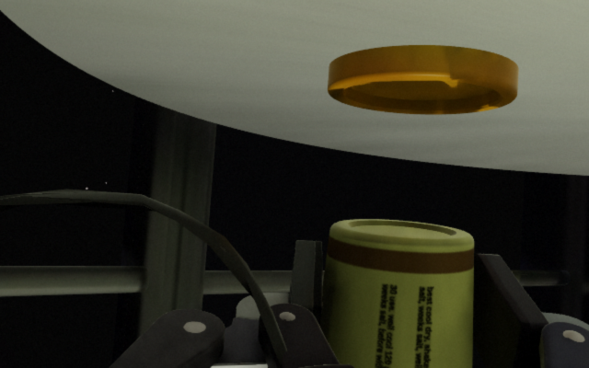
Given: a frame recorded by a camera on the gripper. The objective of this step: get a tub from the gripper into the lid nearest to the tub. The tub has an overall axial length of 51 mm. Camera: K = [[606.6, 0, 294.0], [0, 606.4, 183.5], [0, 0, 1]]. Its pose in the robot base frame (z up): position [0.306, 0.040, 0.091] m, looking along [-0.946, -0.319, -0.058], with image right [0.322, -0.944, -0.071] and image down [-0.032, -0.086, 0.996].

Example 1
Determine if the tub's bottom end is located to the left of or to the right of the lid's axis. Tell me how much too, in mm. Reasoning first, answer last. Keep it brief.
Leading end at (401, 227), lid at (419, 97)
Gap along the axis ≈ 35.8 mm
Pushed straight in, it lands at (409, 94)
Its miss has a component of 10.4 px to the left
Scale that way ≈ 3.75 px/mm
Offset = 10.4 / 3.75 = 2.8 mm
Final answer: 2.8 mm left
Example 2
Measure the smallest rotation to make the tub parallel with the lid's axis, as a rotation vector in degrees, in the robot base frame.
[-3, 7, 0]
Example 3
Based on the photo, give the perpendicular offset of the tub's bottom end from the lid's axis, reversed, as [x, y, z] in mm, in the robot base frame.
[-1.8, -4.2, 0.0]
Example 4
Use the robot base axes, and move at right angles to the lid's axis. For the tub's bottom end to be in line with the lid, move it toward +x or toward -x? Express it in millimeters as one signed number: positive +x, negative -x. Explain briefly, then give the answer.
Move to the right ≈ 2.8 mm, along [0.49, -0.87, 0.00]
Move away from the viewer ≈ 3.6 mm, along [-0.87, -0.49, 0.00]
x: 2.8 × 0.49 + 3.6 × -0.87 = -1.8 mm
Final answer: -1.8
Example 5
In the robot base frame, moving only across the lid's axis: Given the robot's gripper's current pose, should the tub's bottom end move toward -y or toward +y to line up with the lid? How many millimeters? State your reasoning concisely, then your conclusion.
Move to the right ≈ 2.8 mm, along [0.49, -0.87, 0.00]
Move away from the viewer ≈ 3.6 mm, along [-0.87, -0.49, 0.00]
y: 2.8 × -0.87 + 3.6 × -0.49 = -4.2 mm
Final answer: 4.2 mm -y
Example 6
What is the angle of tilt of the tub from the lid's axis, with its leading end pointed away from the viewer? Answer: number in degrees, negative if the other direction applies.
-7
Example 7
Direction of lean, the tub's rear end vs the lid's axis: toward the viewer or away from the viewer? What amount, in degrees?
7° away
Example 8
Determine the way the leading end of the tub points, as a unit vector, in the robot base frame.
[0.12, 0.06, -0.99]
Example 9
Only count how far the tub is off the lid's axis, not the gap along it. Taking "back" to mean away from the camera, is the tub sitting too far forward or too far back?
too far forward
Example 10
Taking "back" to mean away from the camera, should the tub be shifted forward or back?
back
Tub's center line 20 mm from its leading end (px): (396, 301)
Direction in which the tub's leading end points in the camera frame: [0.05, -1.00, -0.07]
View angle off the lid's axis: 78°
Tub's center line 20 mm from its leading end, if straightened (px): (396, 303)
